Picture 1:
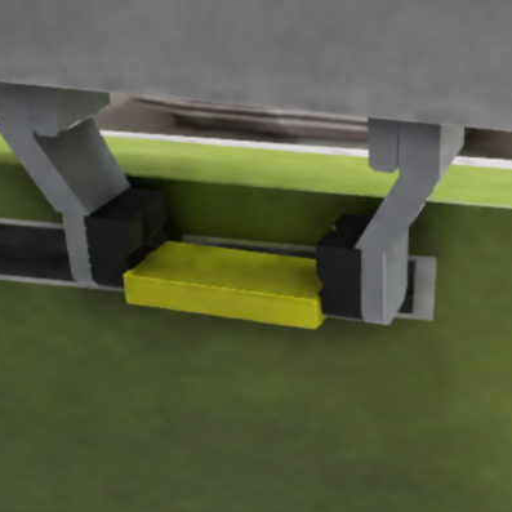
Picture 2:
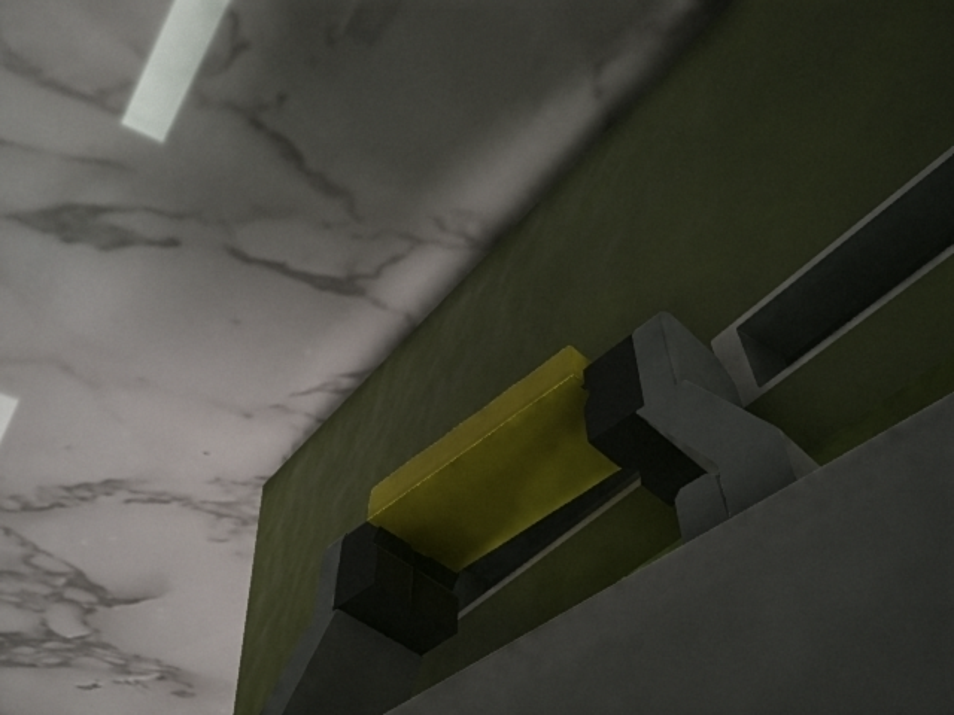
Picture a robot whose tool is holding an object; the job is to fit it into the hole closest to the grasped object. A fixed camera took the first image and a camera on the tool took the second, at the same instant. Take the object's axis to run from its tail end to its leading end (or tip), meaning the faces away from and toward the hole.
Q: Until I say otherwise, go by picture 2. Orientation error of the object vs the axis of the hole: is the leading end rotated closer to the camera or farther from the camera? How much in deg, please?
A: farther, 1°
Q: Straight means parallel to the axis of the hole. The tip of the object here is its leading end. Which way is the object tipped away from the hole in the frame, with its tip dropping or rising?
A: dropping
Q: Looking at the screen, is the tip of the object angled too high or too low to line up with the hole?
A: Too low
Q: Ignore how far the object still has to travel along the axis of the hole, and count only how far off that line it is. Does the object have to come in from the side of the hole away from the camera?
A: No
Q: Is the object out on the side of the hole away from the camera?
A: No
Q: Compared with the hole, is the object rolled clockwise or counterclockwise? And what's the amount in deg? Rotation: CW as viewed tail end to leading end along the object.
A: counterclockwise, 1°
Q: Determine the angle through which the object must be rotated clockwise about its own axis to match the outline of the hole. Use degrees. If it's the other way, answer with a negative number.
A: 1
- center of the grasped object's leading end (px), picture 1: (254, 265)
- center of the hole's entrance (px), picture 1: (307, 277)
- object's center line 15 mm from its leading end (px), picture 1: (227, 293)
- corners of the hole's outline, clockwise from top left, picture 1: (201, 241), (415, 260), (412, 313), (203, 294)
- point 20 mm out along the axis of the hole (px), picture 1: (286, 310)
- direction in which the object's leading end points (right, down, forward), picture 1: [0.25, -0.43, 0.87]
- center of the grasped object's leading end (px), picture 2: (549, 497)
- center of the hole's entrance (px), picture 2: (532, 523)
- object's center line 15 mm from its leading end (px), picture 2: (483, 450)
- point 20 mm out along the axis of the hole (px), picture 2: (438, 481)
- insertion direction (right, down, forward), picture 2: [0.78, 0.42, 0.46]
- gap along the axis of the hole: 6.1 mm
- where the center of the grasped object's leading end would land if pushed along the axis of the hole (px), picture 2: (577, 511)
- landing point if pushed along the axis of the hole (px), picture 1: (261, 256)
